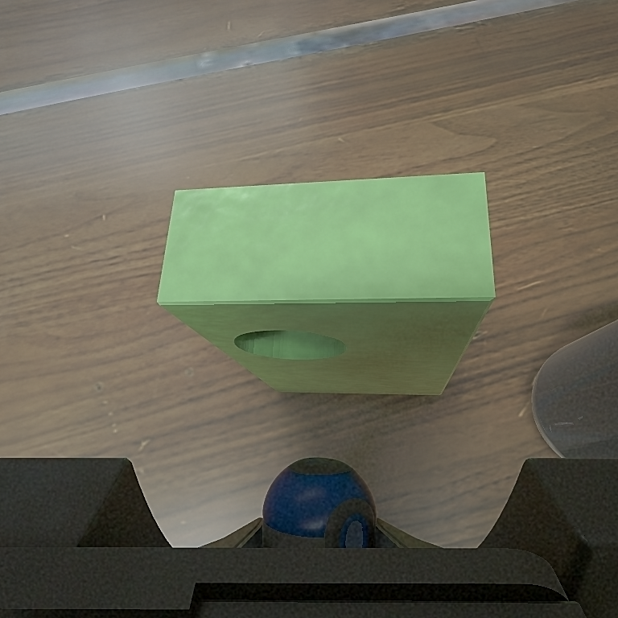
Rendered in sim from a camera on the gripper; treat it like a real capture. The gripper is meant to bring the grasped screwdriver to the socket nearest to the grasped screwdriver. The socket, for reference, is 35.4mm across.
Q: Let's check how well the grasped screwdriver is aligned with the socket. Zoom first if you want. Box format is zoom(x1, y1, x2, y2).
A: zoom(190, 270, 510, 590)
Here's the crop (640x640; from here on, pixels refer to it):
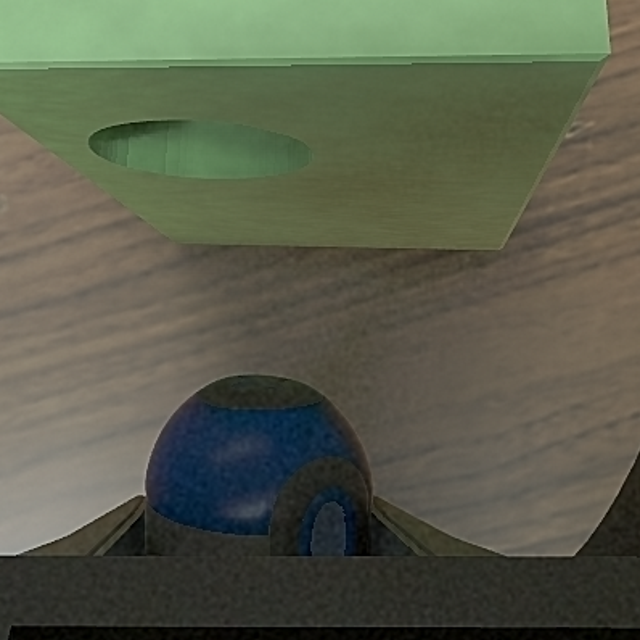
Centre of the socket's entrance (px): [200, 152]
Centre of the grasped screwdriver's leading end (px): [261, 380]
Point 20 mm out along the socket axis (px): [192, 281]
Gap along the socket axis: 34 mm
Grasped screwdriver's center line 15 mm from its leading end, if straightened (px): [257, 489]
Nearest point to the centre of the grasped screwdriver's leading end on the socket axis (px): [186, 376]
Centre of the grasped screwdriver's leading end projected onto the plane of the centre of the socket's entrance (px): [269, 161]

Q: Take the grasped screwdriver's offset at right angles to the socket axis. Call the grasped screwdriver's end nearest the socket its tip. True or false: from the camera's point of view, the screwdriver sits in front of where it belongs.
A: False

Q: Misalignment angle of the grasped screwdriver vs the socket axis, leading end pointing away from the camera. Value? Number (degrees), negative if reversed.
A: -14

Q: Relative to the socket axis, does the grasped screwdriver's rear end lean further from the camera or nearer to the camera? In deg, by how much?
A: Further, 14 deg
